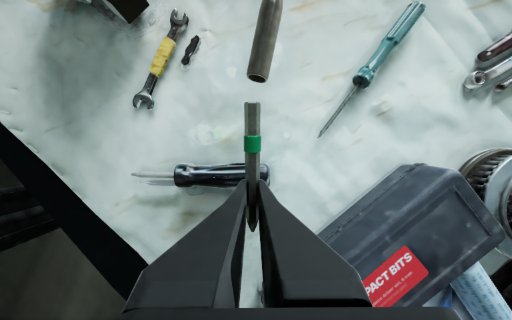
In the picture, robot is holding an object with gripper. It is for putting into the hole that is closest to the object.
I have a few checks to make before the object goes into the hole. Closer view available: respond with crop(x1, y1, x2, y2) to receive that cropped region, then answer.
crop(190, 60, 300, 170)
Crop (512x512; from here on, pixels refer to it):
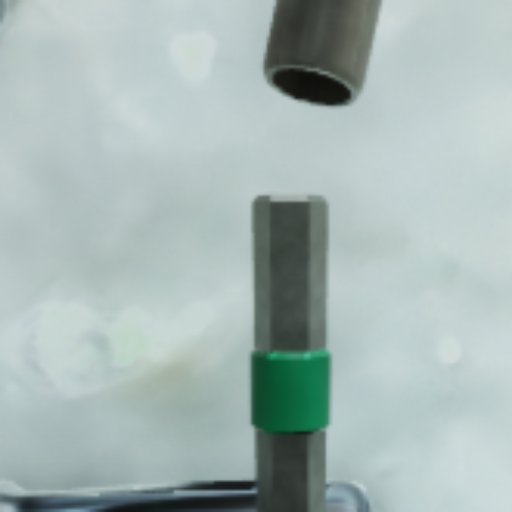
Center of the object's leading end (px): x=290, y=195
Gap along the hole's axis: 1.31 cm
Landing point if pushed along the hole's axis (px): x=312, y=87
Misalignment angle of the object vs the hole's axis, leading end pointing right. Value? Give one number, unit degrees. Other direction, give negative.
-12
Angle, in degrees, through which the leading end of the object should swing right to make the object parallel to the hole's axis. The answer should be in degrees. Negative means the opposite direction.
12
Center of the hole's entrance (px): x=311, y=86
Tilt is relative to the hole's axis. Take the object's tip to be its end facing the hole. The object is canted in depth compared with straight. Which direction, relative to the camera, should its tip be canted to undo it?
Away from the camera
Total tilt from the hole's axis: 16°
